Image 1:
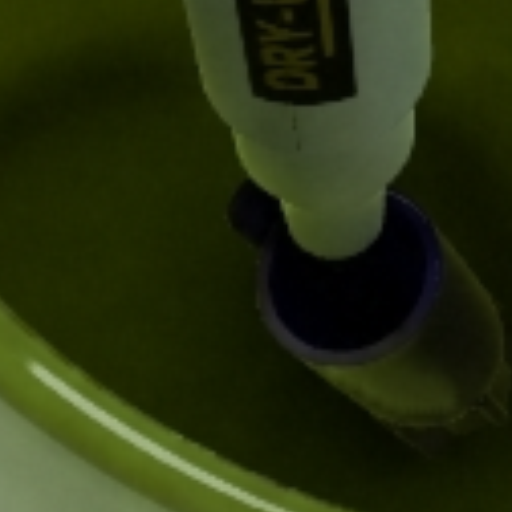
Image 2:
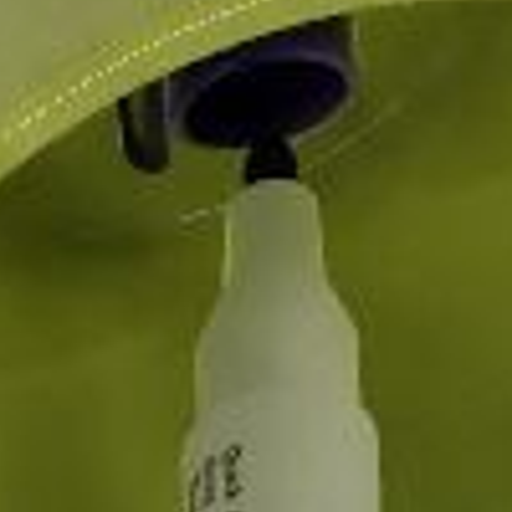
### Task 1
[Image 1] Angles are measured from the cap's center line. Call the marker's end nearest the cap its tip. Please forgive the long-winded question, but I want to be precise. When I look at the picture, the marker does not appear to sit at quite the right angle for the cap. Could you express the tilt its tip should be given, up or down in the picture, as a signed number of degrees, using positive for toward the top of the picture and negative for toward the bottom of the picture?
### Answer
+10°

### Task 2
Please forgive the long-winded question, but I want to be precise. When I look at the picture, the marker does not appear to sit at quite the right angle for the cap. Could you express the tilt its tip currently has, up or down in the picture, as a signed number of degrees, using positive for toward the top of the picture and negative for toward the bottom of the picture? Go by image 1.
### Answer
-10°

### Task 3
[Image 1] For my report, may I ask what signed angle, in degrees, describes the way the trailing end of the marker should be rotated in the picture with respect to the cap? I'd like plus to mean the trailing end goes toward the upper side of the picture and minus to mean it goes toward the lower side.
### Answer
-10°

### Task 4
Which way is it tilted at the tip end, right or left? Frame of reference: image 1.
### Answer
left

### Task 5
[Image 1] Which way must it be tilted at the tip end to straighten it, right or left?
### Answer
right

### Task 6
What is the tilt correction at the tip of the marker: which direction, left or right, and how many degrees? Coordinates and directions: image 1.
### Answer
Right, 14°
